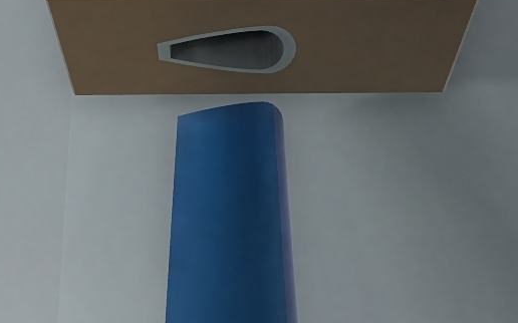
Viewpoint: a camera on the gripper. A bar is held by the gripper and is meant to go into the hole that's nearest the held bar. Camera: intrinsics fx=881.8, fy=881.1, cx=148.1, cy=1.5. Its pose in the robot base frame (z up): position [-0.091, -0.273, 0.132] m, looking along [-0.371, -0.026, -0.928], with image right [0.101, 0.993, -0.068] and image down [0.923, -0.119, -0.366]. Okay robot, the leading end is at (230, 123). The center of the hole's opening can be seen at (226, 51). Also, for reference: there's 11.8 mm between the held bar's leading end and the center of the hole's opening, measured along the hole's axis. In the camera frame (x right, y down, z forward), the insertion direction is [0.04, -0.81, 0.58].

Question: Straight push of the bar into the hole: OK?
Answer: Not yet. Tilt the bar's back end 17° further from the camera, pivoting on its leading end. Shift the bar 2 mm further from the camera. Then guide it straight in.

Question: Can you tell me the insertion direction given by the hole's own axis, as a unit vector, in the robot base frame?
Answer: [-0.96, 0.12, -0.25]

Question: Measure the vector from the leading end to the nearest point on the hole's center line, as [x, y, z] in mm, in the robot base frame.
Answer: [0.4, -0.4, -1.6]

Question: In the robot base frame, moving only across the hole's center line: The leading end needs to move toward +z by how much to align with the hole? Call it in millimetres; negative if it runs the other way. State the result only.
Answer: -2
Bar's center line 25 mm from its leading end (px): (231, 298)
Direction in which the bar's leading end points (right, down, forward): [0.07, -0.60, 0.80]
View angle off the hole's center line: 57°
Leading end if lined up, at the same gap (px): (227, 130)
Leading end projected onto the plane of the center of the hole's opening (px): (229, 44)
